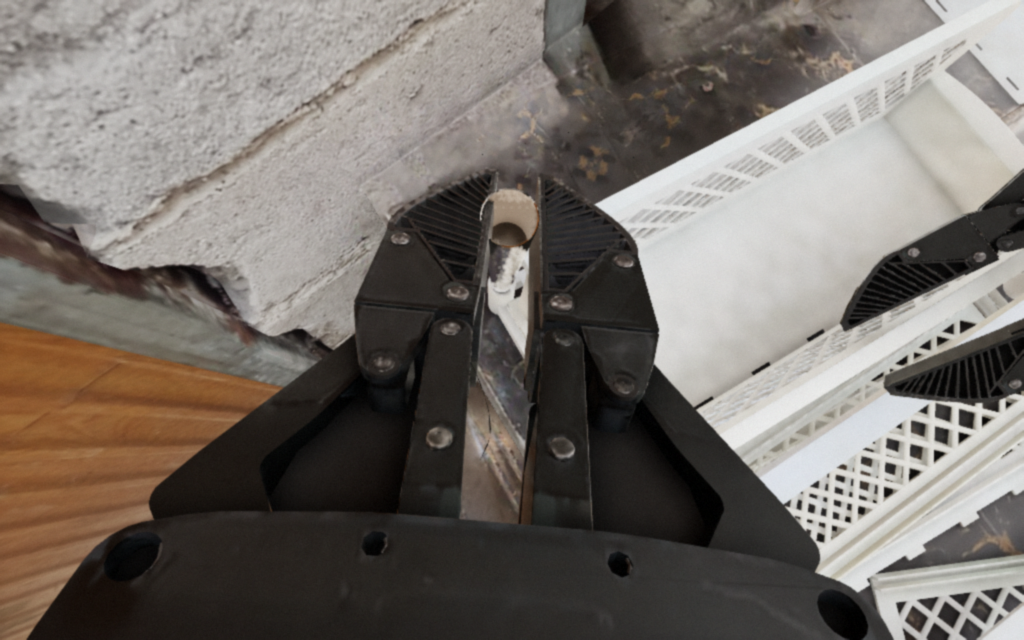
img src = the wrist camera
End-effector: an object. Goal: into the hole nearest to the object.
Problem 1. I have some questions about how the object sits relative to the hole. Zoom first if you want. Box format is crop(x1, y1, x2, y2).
crop(440, 240, 540, 340)
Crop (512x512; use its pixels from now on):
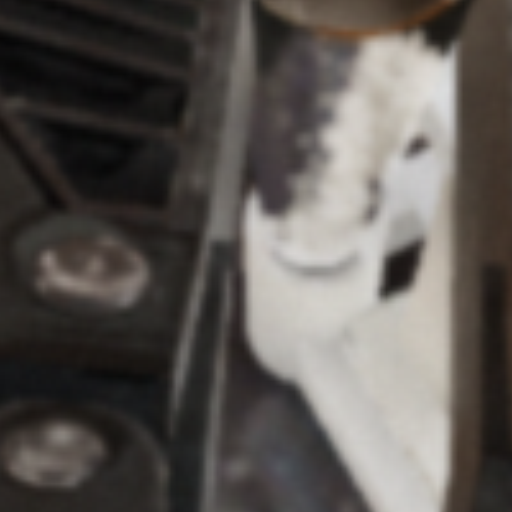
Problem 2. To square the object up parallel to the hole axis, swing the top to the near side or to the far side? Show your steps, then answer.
Lower end at [316, 211]
50 mm back along its center line: [320, 182]
If it were straight, that would be at [323, 80]
The difference has a component of 97.2 px to the near side
At about 7.81 px/mm, that's 97.2 / 7.81 = 12.4 mm
Its top leans asin(12.4 / 50) = 14° that way, so its lower end points to the far side
=> Far side
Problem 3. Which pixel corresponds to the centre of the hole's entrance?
[315, 222]
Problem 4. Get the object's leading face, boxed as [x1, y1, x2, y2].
[261, 155, 372, 266]
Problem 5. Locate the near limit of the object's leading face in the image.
[313, 266]
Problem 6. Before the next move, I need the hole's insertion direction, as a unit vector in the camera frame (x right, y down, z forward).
[-0.04, 0.24, 0.97]
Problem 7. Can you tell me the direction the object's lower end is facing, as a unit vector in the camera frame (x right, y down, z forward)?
[-0.03, -0.01, 1.00]
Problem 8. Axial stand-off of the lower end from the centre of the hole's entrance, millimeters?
3.6 mm
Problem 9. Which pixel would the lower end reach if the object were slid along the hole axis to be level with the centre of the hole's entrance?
[316, 219]
